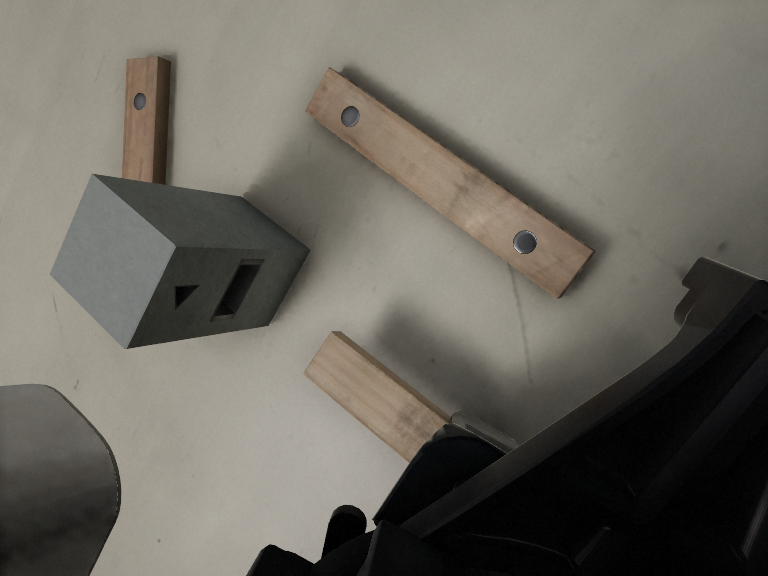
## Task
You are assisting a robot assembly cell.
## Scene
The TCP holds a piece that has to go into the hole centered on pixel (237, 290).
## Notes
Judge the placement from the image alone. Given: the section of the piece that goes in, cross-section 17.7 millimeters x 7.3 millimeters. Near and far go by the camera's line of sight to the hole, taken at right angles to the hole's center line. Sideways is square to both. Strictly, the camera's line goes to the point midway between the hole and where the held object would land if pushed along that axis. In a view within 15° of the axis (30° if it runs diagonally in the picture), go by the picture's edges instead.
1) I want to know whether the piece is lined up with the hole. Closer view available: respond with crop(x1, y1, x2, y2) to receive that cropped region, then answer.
crop(100, 200, 430, 530)
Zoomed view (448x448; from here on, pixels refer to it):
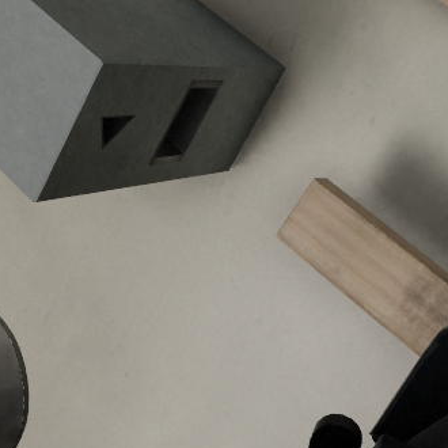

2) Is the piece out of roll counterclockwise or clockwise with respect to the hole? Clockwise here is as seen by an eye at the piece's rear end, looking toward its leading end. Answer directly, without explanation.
clockwise

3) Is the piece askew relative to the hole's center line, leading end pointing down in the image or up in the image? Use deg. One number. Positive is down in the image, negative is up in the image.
1

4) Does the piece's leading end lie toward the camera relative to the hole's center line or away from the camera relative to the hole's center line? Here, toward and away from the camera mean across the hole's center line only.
away

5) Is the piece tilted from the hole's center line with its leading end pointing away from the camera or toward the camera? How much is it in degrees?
0°

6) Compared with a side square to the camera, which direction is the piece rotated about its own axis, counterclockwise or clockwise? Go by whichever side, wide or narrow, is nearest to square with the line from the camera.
counterclockwise
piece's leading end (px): [300, 206]
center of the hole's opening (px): [186, 122]
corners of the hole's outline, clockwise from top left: [191, 87], [217, 87], [181, 154], [154, 158]
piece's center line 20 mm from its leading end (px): [362, 256]
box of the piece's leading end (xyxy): [273, 176, 325, 236]
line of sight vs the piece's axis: 70°
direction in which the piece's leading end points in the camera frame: [-0.77, -0.55, 0.33]
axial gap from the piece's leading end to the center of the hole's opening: 33.1 mm
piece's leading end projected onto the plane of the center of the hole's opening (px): [207, 128]
